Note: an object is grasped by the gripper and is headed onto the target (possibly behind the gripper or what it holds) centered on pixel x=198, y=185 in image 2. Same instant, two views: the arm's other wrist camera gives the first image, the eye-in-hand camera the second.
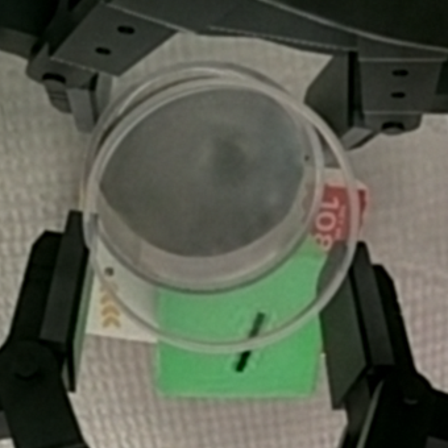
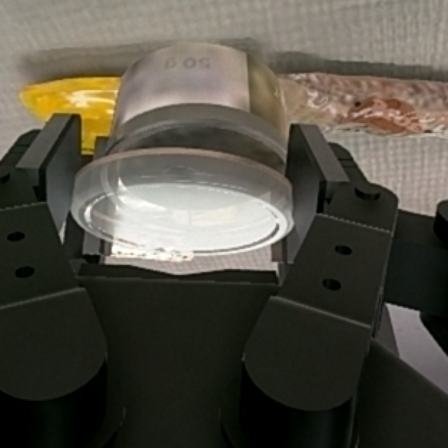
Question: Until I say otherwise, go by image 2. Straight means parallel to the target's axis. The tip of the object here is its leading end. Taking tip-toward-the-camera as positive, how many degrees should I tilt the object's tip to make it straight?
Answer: -10 degrees
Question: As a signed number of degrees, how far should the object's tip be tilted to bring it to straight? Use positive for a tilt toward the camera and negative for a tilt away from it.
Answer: -10°
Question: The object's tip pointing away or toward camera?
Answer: toward
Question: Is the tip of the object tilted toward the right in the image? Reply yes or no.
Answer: yes
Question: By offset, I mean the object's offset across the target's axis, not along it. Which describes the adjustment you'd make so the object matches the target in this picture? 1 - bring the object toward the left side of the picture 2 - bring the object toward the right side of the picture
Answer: 2
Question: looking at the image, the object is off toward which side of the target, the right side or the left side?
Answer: the left side
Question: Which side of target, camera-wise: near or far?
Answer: Near.
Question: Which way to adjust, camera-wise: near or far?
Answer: Far.
